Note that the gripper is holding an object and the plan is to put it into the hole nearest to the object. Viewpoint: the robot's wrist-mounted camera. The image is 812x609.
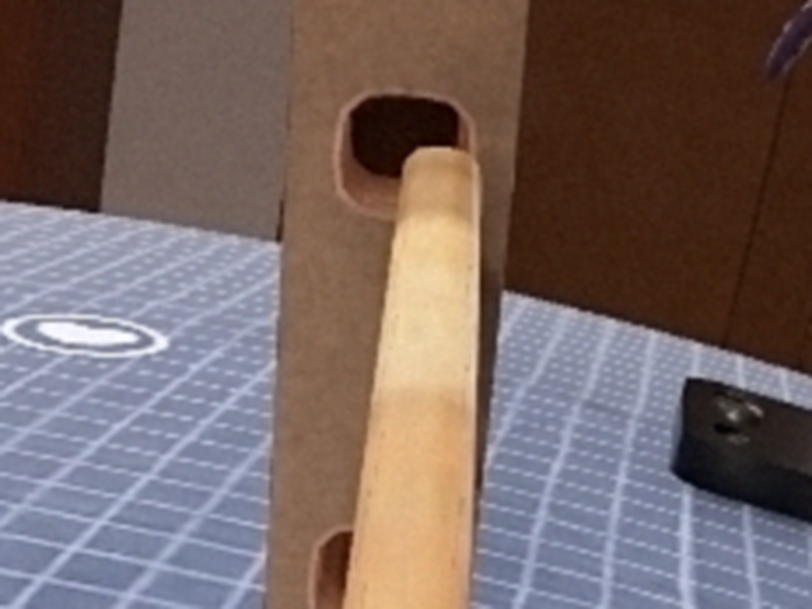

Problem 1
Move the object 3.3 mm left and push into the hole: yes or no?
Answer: No. Tilt the object's back end 13 degrees up in the image, pivoting on its leading end. Then make that move, and slide it straight in.
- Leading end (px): [441, 173]
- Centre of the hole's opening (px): [404, 155]
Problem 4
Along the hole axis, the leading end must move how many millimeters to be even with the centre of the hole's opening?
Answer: Can't tell exactly when looking along the axis: probably 8 to 26 mm. A side view would settle it.
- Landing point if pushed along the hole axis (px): [438, 156]
